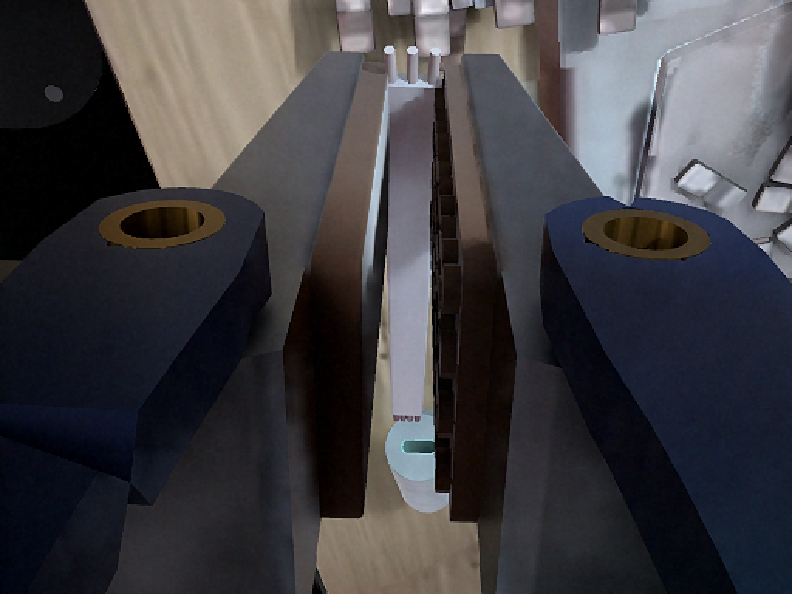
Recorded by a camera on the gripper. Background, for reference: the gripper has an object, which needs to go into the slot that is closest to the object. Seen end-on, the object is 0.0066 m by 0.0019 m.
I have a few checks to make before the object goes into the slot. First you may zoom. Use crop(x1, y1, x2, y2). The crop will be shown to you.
crop(340, 340, 500, 500)
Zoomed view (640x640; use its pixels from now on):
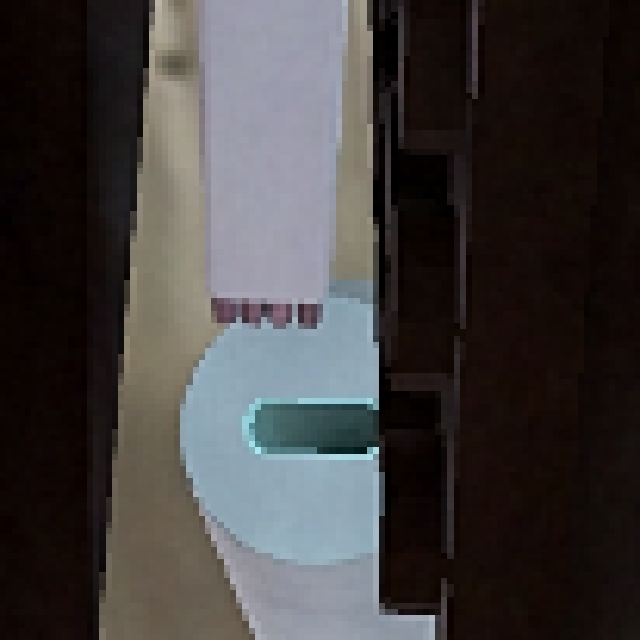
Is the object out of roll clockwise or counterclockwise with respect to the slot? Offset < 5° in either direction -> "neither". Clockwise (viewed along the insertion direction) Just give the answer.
neither
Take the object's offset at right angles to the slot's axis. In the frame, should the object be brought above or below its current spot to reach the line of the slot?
Below
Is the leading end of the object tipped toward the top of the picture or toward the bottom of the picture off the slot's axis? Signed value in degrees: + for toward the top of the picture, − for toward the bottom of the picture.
-6
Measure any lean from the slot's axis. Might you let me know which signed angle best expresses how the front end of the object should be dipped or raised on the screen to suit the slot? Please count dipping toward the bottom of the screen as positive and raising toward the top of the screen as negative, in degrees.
-6°
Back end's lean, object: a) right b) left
a
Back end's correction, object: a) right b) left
b
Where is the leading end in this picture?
(266, 316)
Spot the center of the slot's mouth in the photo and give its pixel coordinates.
(316, 427)
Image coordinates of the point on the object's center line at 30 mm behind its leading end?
(270, 93)
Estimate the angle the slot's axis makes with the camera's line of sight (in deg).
12°
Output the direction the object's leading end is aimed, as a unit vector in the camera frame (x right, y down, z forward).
[0.01, 0.47, 0.88]
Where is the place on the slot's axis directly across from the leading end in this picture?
(299, 357)
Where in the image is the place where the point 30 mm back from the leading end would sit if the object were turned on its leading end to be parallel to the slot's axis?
(226, 161)
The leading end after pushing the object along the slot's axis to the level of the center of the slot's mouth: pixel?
(285, 389)
